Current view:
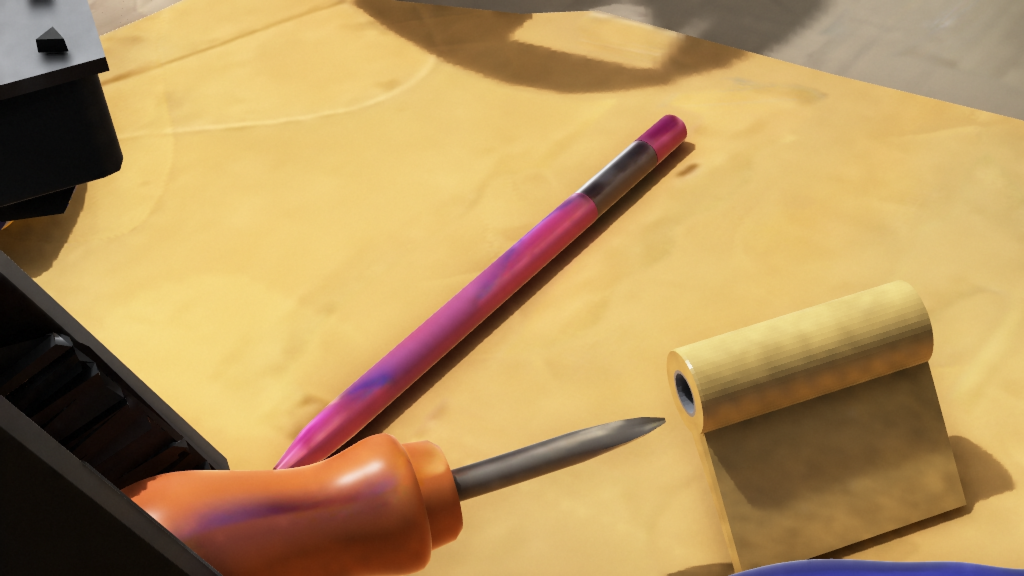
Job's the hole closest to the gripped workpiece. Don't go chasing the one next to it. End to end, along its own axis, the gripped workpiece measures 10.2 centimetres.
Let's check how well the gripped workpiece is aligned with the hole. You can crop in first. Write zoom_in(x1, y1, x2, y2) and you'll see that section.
zoom_in(490, 270, 760, 540)
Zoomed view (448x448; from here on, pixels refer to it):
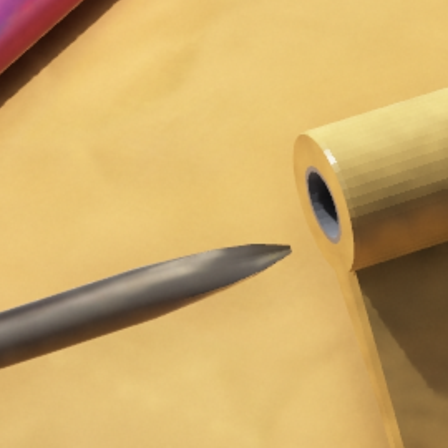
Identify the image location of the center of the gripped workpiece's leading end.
[290, 249]
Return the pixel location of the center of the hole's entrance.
[322, 203]
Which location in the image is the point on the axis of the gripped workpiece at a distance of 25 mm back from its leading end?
[65, 317]
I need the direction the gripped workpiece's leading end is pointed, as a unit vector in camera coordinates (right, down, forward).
[0.94, -0.26, 0.23]
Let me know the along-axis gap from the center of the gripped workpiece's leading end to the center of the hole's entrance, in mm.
5.9 mm
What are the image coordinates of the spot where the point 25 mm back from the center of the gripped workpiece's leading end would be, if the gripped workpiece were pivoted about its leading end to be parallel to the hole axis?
[66, 320]
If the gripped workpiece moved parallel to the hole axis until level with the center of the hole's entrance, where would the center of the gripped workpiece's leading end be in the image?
[341, 232]
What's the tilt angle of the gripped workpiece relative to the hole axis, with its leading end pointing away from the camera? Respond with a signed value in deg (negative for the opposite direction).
0
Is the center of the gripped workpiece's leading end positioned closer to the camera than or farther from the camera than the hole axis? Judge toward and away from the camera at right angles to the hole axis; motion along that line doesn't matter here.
Closer
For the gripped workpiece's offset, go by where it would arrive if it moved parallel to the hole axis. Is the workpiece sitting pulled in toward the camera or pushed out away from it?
Pulled in toward the camera, 3.2 mm.
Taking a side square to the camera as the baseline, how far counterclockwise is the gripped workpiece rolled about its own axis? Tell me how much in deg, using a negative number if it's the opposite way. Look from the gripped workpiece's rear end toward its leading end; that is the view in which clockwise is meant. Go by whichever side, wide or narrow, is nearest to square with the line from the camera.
6
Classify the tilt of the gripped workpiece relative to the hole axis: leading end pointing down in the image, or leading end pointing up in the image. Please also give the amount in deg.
Down, 1°
